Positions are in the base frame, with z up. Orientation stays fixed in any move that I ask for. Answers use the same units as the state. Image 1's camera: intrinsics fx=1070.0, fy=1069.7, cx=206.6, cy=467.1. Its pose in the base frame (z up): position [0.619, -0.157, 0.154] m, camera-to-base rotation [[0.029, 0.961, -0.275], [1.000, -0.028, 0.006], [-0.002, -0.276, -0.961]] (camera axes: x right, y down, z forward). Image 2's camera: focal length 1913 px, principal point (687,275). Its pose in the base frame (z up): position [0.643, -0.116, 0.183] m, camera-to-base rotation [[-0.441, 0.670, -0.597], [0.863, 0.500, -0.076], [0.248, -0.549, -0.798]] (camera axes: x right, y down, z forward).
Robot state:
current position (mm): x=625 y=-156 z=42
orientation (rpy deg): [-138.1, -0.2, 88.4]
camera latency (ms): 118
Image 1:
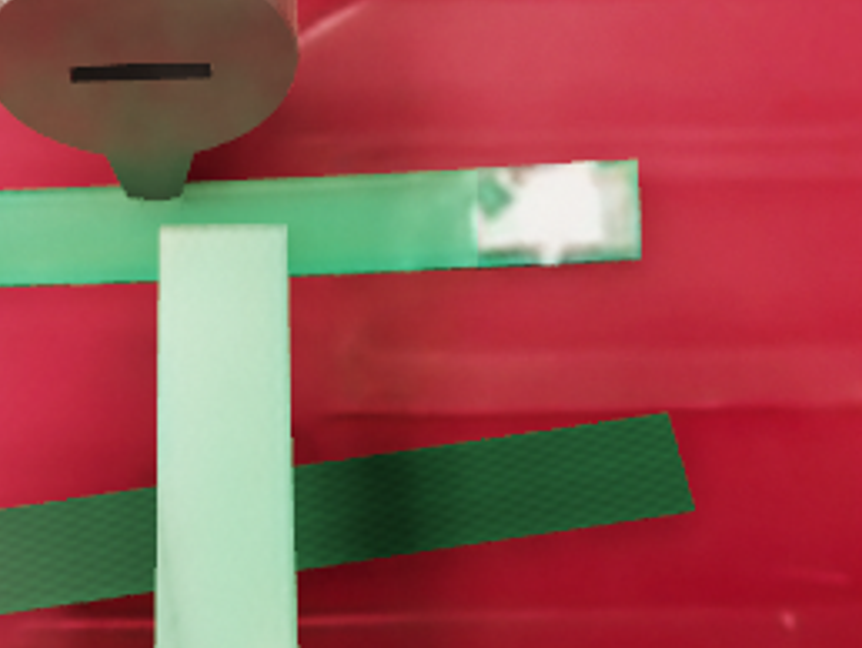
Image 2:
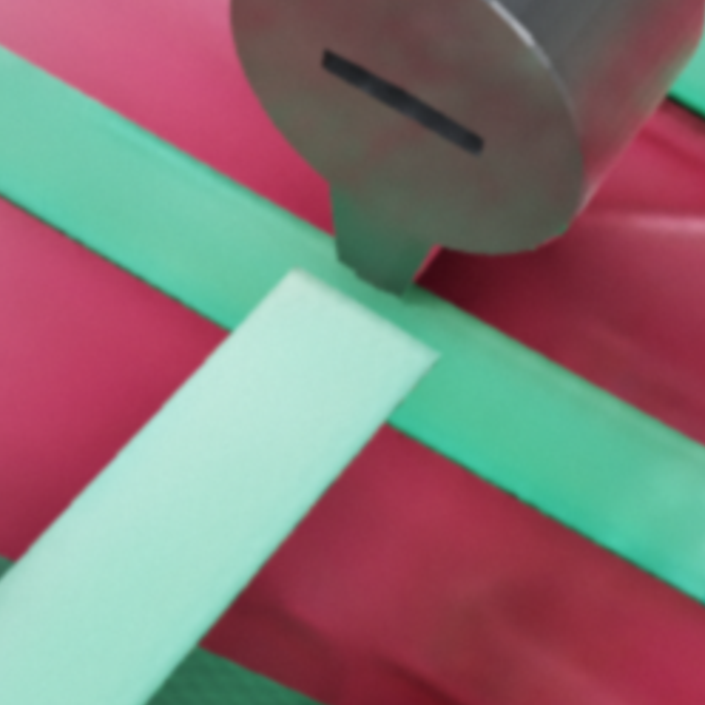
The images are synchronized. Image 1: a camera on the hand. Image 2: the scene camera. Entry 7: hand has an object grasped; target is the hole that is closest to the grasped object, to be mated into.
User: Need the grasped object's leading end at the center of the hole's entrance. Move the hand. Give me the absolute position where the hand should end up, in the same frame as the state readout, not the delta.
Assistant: x=603 y=-166 z=44
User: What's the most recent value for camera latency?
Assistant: 118 ms
